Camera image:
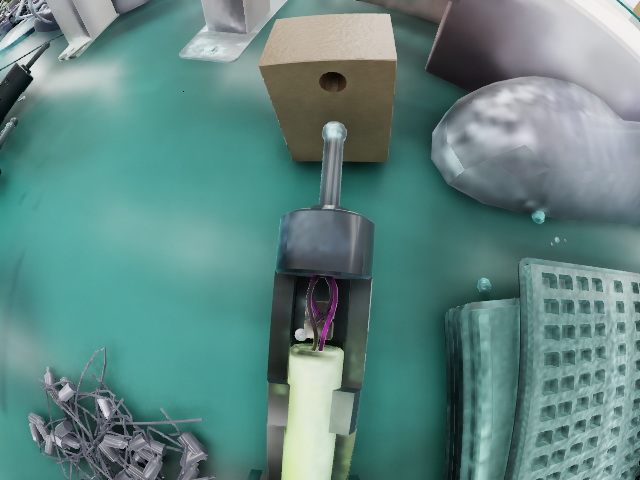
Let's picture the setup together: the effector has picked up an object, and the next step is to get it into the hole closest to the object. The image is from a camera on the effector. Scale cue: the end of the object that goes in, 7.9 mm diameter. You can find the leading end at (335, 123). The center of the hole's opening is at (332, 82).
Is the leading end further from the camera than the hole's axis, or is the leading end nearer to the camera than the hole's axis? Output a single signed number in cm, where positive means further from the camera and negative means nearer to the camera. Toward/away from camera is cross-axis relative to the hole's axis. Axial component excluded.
0.44
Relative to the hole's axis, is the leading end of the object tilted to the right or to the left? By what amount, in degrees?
left, 1°
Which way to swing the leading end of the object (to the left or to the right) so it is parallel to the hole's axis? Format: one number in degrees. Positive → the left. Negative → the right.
-1
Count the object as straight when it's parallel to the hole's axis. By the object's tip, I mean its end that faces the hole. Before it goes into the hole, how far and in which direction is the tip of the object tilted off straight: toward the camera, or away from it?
9° toward the camera
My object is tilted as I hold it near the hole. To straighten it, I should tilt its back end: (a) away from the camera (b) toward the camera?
b
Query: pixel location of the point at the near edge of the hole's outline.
(333, 71)
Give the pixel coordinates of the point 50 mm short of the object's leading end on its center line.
(323, 283)
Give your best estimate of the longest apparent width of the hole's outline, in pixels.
28 px
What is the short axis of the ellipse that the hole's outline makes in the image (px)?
20 px
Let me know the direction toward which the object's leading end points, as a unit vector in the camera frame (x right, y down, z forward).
[0.08, -0.98, 0.18]
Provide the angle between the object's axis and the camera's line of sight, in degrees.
57°
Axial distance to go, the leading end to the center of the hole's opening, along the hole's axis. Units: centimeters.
1.52 cm
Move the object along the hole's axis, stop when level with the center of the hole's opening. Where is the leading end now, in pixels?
(337, 92)
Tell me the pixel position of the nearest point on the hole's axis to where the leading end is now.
(329, 113)
